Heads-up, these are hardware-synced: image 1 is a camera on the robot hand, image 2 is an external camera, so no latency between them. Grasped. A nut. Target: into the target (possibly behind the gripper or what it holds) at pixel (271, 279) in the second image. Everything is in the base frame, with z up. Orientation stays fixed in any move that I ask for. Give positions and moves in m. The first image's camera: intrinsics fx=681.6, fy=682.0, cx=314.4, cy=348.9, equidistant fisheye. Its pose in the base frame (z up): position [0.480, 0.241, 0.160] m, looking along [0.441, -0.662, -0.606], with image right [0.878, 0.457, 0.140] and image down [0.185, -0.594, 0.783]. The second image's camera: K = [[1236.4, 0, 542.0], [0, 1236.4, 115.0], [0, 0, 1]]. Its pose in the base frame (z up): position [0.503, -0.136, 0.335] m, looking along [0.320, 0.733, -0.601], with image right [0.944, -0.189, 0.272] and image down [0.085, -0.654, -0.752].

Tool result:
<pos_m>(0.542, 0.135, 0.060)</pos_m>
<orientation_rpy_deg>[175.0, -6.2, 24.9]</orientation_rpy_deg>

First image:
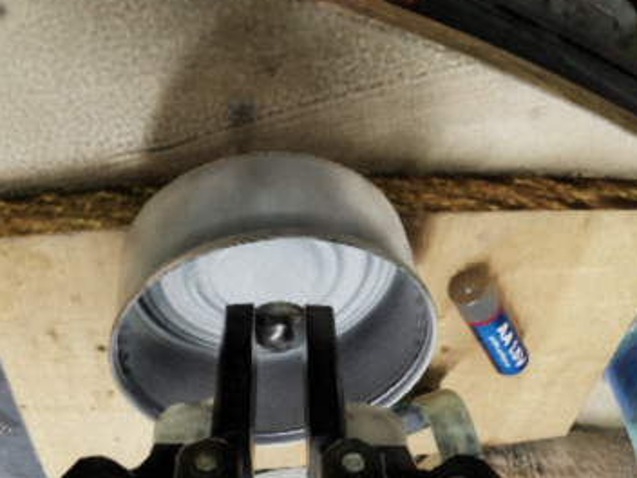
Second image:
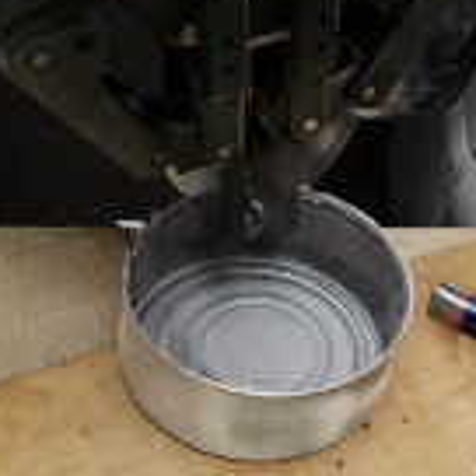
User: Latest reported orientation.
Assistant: [175.0, -6.2, 24.9]
